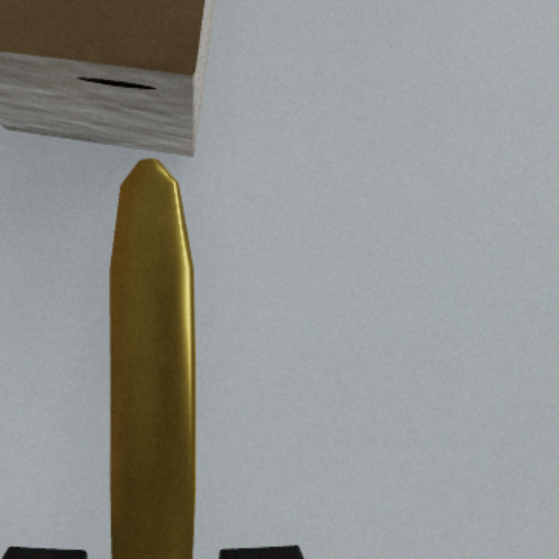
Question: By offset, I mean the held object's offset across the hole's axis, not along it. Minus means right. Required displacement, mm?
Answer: 3.8 mm
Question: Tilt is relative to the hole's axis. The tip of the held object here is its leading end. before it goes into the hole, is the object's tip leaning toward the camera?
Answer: no
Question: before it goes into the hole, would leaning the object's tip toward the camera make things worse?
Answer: no
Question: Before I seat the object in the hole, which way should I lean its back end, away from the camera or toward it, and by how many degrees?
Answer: Away from the camera, by 2 degrees.
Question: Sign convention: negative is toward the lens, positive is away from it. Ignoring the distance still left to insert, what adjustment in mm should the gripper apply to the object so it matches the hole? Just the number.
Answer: 6.2
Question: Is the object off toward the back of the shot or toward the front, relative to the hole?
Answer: Toward the front
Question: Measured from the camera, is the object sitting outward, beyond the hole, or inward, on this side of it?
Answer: Inward
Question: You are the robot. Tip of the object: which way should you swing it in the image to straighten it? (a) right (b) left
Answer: a
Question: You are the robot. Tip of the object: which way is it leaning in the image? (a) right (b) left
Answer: b
